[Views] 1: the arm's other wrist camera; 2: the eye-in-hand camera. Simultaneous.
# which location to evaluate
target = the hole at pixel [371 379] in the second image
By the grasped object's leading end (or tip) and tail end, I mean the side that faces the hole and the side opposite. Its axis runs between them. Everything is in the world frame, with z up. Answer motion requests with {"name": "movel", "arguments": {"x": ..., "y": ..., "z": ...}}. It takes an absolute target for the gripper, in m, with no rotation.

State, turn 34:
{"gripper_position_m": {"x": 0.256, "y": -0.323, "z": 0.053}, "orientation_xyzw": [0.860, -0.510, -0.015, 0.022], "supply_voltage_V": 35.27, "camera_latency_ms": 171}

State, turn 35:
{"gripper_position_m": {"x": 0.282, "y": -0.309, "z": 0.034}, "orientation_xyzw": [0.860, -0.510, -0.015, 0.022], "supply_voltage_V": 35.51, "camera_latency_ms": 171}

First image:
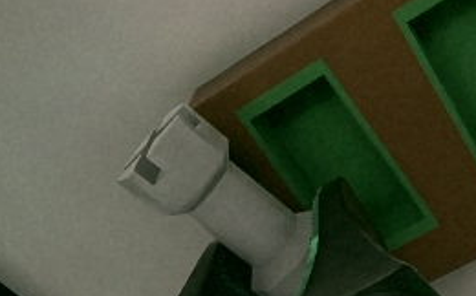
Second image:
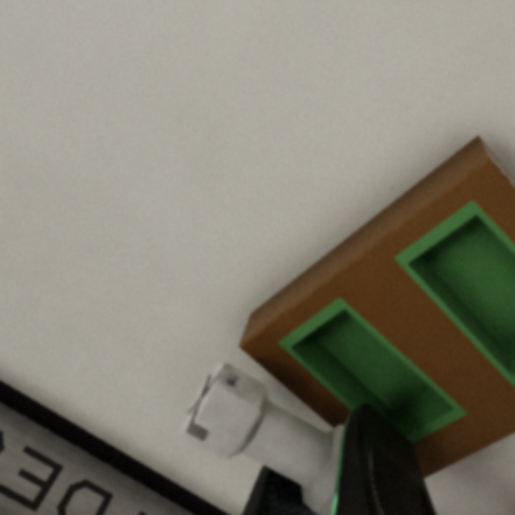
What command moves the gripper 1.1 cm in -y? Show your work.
Now at {"x": 0.282, "y": -0.309, "z": 0.034}
Move by {"x": 0.000, "y": -0.011, "z": 0.000}
x: 0.282 + 0.000 = 0.282
y: -0.309 - 0.011 = -0.320
z: 0.034 + 0.000 = 0.034
=> {"name": "movel", "arguments": {"x": 0.282, "y": -0.320, "z": 0.034}}
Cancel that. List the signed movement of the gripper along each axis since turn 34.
{"x": 0.026, "y": 0.014, "z": -0.019}
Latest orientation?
[0.860, -0.510, -0.015, 0.022]
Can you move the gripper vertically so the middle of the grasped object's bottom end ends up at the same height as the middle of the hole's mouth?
{"name": "movel", "arguments": {"x": 0.282, "y": -0.309, "z": 0.021}}
